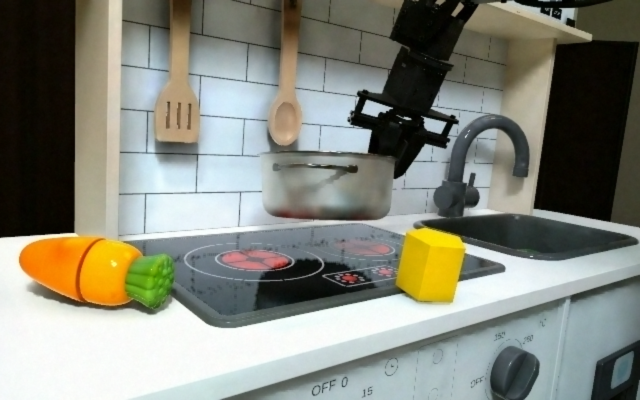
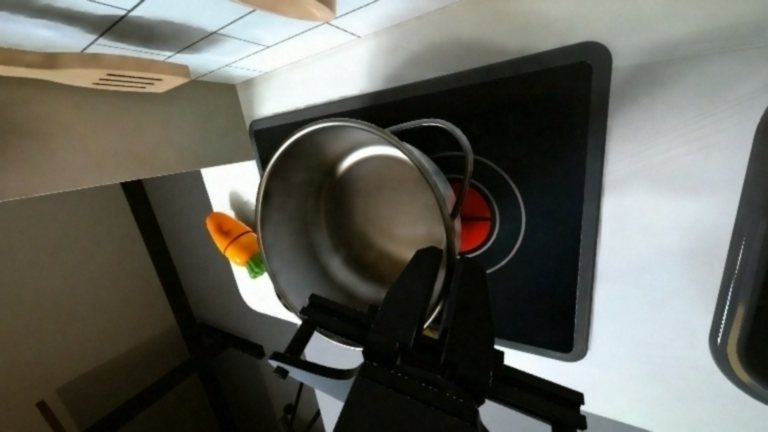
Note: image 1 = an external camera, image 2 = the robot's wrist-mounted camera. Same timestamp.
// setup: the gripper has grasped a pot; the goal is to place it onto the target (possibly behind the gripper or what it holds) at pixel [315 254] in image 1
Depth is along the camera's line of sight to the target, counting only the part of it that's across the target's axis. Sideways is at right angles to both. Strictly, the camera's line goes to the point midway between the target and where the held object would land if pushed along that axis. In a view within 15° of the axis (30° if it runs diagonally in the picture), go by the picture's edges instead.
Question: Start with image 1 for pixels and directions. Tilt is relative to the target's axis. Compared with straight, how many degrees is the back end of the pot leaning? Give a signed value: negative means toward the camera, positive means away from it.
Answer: +8°
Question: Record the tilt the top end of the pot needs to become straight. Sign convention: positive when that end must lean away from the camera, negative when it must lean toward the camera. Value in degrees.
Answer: -8°
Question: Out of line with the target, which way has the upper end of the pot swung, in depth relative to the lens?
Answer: Away from the lens
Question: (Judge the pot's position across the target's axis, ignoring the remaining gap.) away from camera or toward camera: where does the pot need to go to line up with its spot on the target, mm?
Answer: toward camera, 19 mm
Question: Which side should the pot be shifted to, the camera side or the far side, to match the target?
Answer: The camera side, 19 mm.
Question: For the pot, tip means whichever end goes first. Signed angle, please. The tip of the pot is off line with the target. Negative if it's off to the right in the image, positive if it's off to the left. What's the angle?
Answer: -3°
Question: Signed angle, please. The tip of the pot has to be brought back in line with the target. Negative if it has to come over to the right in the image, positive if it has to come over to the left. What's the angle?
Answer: 3°
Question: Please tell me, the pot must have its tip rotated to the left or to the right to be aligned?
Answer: To the left.
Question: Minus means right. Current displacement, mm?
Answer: -6 mm
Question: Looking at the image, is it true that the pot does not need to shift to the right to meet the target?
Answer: Yes
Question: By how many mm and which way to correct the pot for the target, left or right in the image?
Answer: 6 mm left
